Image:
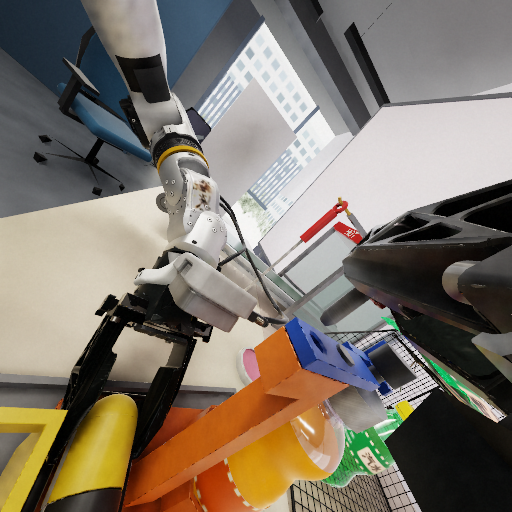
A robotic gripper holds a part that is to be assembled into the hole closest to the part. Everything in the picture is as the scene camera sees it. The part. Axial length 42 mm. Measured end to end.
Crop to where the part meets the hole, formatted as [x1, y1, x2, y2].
[300, 280, 400, 380]
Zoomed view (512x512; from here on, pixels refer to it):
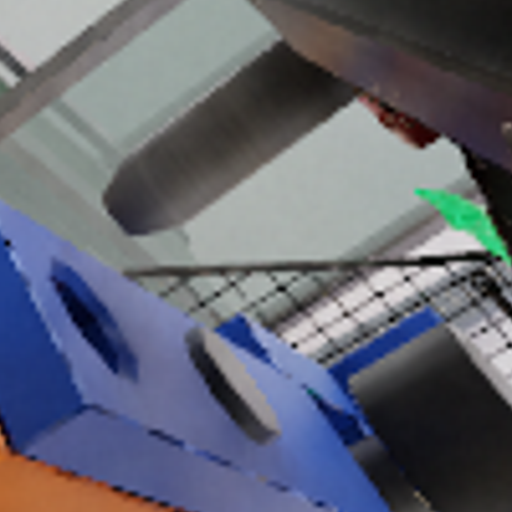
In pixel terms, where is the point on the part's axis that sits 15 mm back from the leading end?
[259, 111]
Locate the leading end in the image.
[116, 218]
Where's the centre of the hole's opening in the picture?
[93, 318]
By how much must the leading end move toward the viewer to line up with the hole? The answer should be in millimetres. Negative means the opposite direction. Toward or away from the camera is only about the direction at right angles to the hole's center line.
6.3
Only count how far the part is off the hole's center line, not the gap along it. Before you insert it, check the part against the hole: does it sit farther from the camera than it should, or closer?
Farther
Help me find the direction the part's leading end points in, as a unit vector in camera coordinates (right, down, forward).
[-0.71, 0.67, 0.23]
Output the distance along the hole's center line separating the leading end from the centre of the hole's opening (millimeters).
5.2
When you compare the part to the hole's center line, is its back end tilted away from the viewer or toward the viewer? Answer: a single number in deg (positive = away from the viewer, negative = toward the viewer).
0
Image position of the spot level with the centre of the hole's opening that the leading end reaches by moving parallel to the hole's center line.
[69, 252]
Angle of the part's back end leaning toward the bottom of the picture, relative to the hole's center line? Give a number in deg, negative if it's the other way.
-1
